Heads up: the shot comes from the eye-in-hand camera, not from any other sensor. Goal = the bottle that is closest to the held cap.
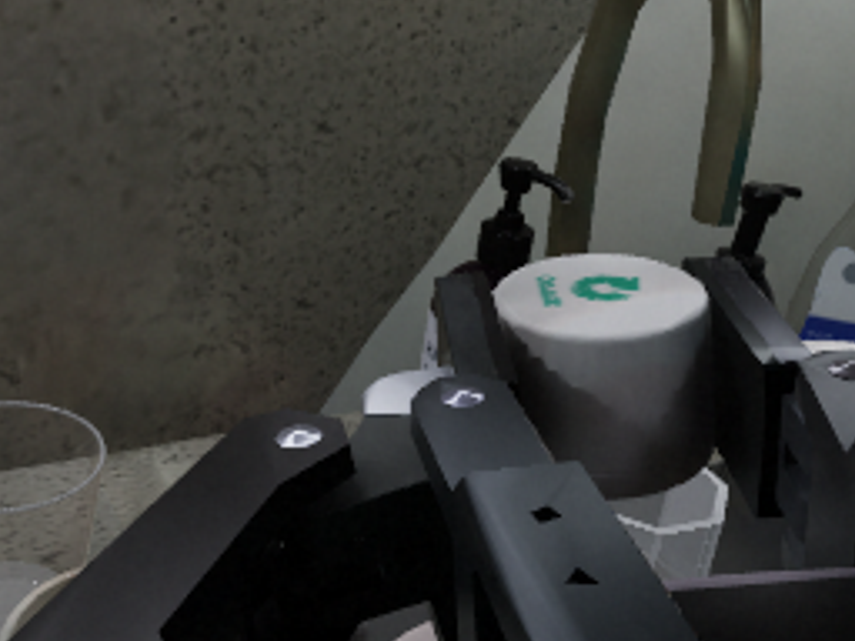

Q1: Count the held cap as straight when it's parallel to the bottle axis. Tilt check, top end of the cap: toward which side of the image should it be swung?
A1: Right
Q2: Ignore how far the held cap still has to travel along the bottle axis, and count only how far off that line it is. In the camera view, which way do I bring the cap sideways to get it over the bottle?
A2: To the right
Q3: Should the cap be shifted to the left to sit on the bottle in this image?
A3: No
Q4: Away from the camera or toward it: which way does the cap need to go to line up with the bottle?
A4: away
